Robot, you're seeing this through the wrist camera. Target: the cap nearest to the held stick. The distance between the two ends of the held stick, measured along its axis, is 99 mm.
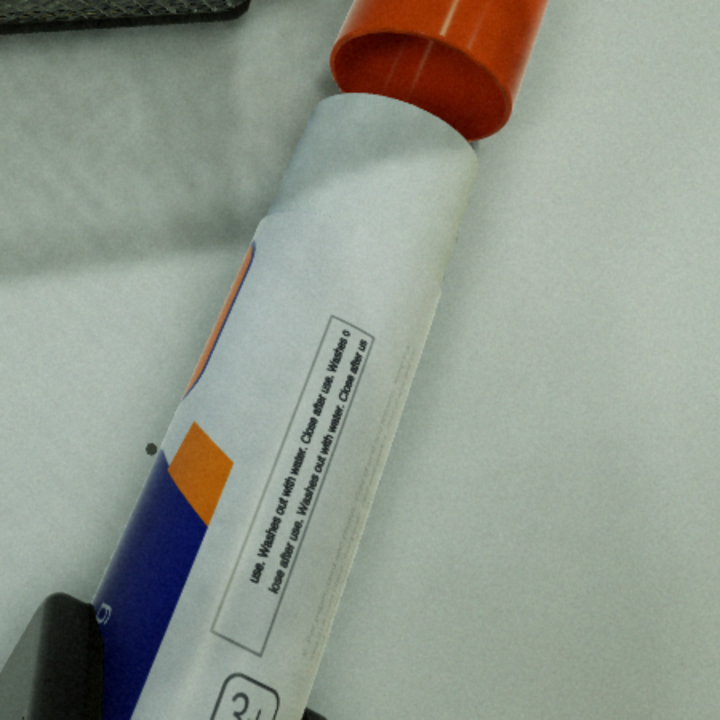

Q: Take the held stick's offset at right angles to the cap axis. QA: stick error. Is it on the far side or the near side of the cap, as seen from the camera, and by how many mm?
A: Far side, 1.7 mm

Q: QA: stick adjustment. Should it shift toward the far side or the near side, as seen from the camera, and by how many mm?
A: Near side, 1.7 mm
